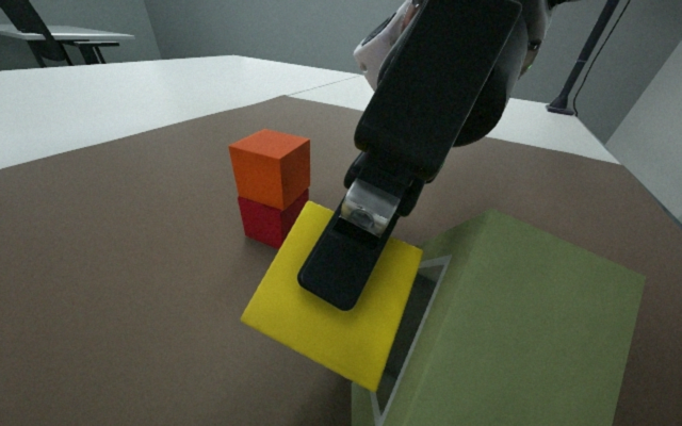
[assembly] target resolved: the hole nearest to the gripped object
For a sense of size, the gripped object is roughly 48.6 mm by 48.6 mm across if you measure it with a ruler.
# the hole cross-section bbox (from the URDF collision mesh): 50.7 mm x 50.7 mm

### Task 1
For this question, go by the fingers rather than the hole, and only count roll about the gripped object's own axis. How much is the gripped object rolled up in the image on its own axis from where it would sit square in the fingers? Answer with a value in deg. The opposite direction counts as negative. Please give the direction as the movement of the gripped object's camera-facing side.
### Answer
+2

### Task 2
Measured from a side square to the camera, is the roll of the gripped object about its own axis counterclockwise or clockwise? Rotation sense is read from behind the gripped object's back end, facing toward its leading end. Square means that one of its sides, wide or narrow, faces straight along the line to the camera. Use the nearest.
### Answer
counterclockwise

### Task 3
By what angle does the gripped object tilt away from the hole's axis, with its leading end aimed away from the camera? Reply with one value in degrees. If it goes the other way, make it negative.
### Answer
0

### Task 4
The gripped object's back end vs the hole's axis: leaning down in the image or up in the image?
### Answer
down

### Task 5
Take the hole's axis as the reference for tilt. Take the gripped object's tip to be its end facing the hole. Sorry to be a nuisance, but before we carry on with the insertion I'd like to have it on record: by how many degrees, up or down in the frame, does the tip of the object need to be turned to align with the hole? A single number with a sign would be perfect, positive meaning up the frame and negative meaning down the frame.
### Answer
-3°

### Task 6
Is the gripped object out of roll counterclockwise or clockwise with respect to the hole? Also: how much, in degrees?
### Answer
9 deg counterclockwise

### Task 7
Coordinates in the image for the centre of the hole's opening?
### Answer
(400, 322)

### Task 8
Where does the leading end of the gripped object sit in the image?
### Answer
(388, 315)

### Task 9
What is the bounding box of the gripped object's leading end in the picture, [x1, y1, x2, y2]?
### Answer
[360, 250, 425, 394]

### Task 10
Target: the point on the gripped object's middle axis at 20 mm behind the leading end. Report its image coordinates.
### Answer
(345, 294)

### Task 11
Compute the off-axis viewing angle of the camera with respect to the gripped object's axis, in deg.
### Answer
80

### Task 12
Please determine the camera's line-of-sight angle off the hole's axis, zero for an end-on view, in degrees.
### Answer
77

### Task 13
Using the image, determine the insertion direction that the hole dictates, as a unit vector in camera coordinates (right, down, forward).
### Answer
[0.89, 0.44, -0.15]

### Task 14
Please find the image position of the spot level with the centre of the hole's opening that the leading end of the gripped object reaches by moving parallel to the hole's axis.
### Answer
(400, 321)

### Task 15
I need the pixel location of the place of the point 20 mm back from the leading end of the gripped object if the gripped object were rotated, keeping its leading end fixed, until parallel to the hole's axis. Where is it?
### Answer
(346, 292)
